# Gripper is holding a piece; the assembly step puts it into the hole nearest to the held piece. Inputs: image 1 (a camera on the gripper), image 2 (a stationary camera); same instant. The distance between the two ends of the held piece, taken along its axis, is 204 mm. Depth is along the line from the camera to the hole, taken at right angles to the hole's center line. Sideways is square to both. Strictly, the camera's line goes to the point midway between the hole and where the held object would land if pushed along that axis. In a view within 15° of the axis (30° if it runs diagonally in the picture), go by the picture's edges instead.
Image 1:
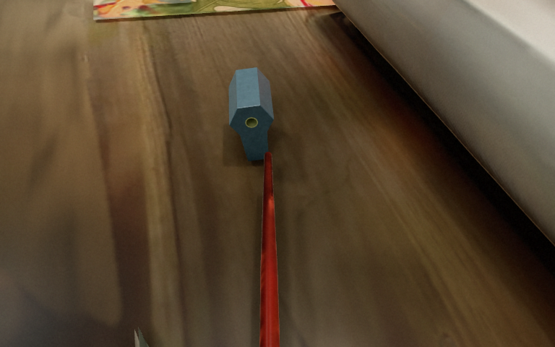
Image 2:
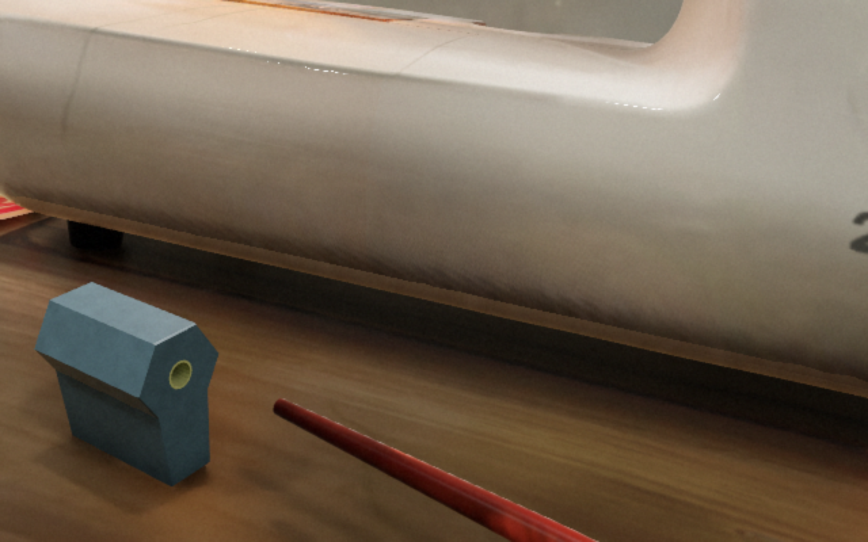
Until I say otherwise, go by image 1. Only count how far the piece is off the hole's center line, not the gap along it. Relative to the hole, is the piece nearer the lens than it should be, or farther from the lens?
Farther
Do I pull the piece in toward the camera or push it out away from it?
Pull it in toward the camera, 2.5 mm.
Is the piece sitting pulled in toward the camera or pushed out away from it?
Pushed out away from the camera, 2.5 mm.
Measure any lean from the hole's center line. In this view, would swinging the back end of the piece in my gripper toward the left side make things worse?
Yes
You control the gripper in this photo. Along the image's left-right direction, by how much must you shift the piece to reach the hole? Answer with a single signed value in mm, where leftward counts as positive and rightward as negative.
+6.4 mm
